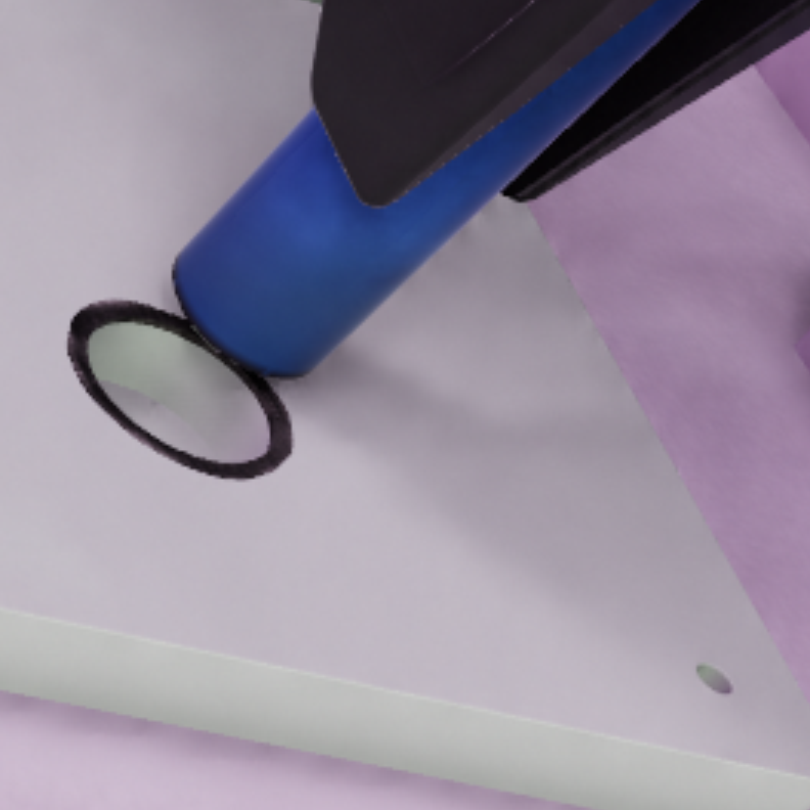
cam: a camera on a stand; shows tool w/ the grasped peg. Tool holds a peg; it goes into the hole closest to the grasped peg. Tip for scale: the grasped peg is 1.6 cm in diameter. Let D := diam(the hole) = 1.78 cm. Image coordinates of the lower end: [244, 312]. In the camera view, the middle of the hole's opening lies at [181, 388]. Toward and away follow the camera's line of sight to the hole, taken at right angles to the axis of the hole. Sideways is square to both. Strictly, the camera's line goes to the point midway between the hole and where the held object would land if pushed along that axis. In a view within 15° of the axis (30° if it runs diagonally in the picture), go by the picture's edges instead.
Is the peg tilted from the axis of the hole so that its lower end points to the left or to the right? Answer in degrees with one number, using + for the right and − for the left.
-6
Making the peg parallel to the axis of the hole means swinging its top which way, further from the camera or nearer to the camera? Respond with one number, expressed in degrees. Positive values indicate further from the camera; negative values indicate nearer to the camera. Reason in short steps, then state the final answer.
If it were straight, the peg would be seen about 62° from end-on
It's seen about 57° from end-on
Its top leans 62 - 57 = 5° nearer to the camera, so its lower end points further from the camera
So: 5
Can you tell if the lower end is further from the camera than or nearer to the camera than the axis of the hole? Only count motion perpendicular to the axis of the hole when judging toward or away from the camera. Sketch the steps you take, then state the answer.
Lower end at [244, 312], hole at [181, 388]
Gap along the axis ≈ 2.4 mm
Pushed straight in, it lands at [230, 331]
Its miss has a component of 74.8 px further from the camera
Scale that way ≈ 5.69 px/mm
Offset = 74.8 / 5.69 = 13.1 mm
So: further
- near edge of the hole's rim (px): [147, 432]
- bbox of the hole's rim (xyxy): [88, 316, 272, 462]
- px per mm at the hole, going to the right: 11.7
